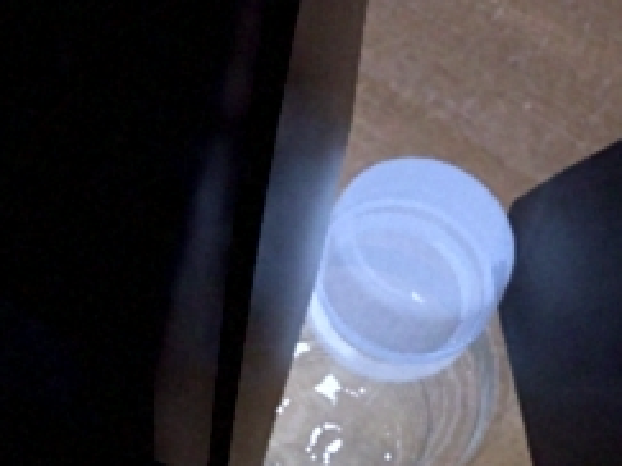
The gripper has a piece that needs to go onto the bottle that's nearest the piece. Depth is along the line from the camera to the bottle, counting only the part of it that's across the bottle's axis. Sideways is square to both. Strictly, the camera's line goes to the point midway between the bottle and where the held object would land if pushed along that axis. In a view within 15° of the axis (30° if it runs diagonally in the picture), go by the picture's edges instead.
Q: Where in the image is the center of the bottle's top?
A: [394, 291]
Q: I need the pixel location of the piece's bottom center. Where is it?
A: [405, 276]
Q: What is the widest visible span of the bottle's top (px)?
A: 183
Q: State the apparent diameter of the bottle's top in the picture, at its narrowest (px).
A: 169
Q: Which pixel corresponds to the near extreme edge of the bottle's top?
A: [357, 373]
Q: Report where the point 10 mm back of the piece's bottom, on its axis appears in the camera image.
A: [421, 244]
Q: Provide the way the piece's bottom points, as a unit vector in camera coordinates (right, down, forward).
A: [-0.17, 0.47, 0.87]
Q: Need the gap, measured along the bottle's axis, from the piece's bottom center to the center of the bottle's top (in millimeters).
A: 7.9
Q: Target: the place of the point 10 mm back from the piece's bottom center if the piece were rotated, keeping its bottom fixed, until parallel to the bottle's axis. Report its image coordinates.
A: [417, 249]
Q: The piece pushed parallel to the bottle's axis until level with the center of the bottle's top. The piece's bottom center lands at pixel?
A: [397, 295]
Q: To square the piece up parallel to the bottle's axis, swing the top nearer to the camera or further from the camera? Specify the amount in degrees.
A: 6° nearer
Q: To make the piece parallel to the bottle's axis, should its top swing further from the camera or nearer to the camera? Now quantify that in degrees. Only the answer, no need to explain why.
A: 6° nearer
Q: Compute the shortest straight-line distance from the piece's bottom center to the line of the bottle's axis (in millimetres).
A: 0.7
